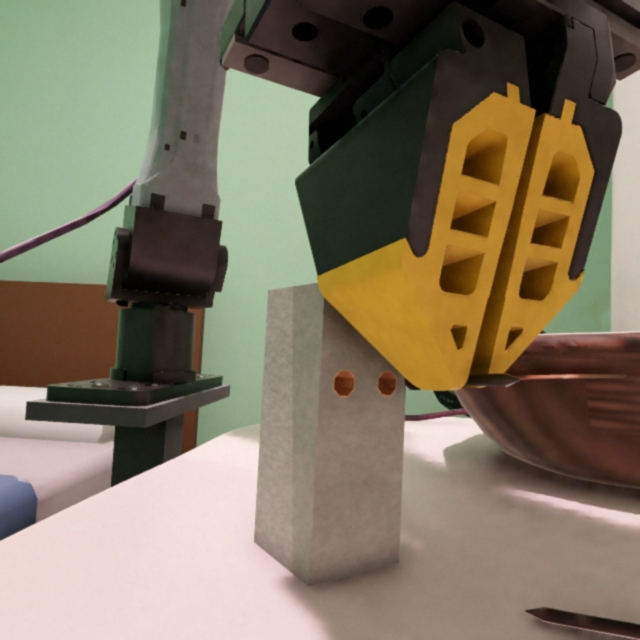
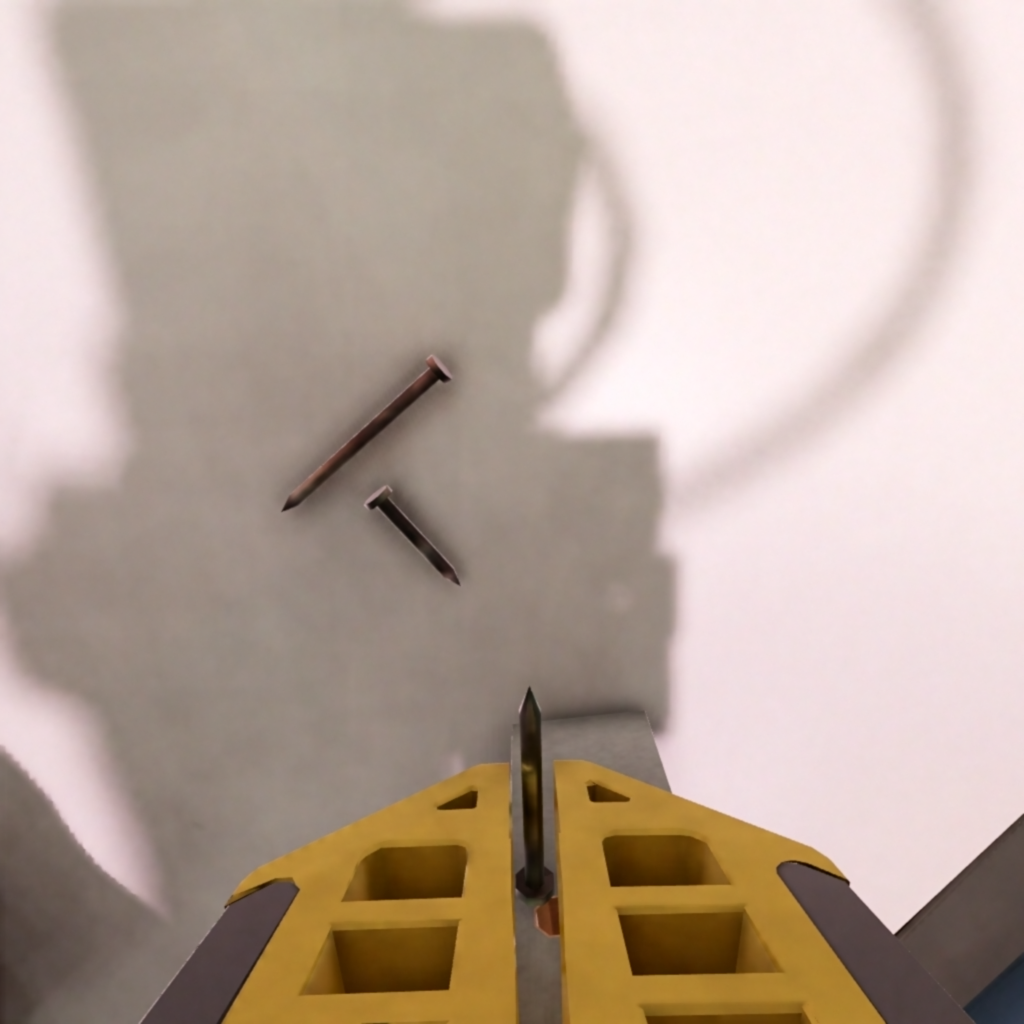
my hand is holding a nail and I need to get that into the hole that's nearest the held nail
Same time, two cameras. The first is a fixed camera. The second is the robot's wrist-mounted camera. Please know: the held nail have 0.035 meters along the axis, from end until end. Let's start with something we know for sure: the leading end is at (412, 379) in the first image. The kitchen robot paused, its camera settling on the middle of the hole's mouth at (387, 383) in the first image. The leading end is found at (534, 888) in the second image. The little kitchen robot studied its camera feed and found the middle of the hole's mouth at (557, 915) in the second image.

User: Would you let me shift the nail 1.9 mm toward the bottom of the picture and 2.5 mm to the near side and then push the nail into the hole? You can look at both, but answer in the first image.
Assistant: No. Swing the nail's tail end 4° toward the bottom of the picture and 6° to the far side, pivoting on its leading end. Then make that move, and guide it straight in.
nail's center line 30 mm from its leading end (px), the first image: (501, 379)
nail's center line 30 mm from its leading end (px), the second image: (530, 717)
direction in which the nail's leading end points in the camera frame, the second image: [0.03, 0.94, 0.35]
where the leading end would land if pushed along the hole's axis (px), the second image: (540, 927)
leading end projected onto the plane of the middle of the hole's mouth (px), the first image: (394, 377)
